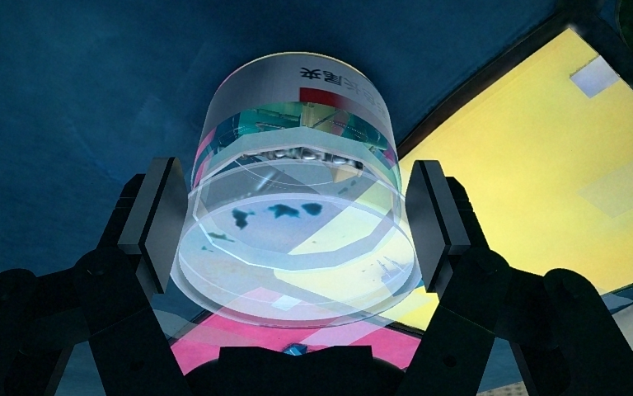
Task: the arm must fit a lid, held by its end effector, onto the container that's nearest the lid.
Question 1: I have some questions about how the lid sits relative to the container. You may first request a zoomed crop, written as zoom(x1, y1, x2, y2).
zoom(110, 10, 460, 360)
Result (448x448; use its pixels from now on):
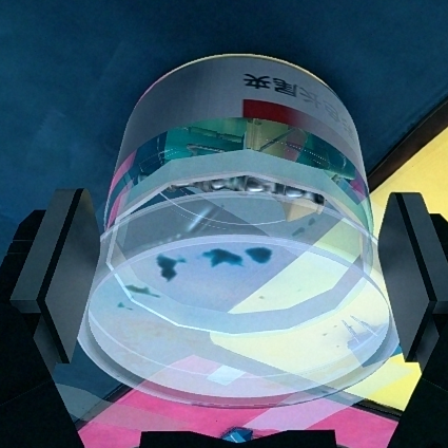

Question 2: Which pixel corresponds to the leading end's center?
[240, 305]

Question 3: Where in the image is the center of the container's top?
[240, 269]

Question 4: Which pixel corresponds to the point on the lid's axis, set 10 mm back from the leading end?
[240, 331]

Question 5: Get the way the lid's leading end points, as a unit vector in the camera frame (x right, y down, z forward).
[-0.01, -0.75, 0.66]

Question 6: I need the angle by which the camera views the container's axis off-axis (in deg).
53

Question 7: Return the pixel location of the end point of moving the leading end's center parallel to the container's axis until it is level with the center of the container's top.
[242, 257]

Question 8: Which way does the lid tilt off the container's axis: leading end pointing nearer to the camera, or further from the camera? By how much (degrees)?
1° further

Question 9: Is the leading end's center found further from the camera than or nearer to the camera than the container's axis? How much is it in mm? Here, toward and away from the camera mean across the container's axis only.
6.9 mm nearer

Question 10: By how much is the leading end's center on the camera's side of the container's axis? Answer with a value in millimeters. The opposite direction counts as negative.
+6.9
